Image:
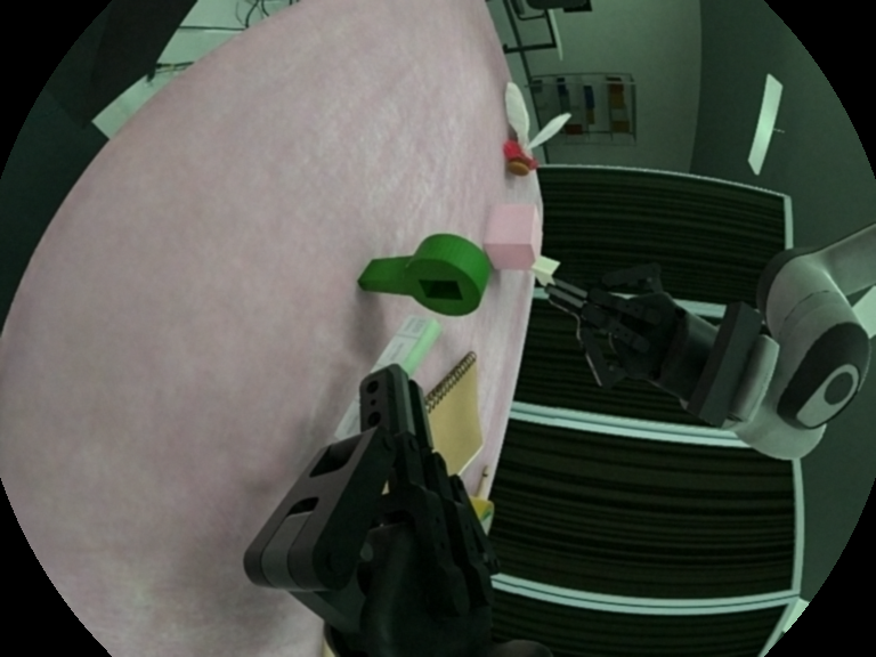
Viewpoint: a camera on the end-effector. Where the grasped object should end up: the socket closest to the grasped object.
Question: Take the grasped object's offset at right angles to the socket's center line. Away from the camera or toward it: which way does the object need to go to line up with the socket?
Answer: toward
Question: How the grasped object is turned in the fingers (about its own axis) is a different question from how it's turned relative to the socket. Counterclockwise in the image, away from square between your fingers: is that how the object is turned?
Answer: Yes
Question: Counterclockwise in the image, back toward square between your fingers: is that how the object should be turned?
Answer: No
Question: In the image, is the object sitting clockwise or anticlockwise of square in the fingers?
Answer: anticlockwise
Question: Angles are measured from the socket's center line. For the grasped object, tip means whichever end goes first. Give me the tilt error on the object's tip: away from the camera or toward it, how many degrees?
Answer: Toward the camera, 9°
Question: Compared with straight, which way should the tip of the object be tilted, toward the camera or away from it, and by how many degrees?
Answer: Away from the camera, 9°
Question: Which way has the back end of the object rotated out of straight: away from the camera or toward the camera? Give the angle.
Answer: Away from the camera, 9°
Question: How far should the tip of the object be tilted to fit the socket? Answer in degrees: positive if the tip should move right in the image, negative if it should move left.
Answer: -7°
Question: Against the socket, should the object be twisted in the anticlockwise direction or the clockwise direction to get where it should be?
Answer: clockwise
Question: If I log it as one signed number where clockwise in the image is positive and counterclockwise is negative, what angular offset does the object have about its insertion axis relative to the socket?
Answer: -15°
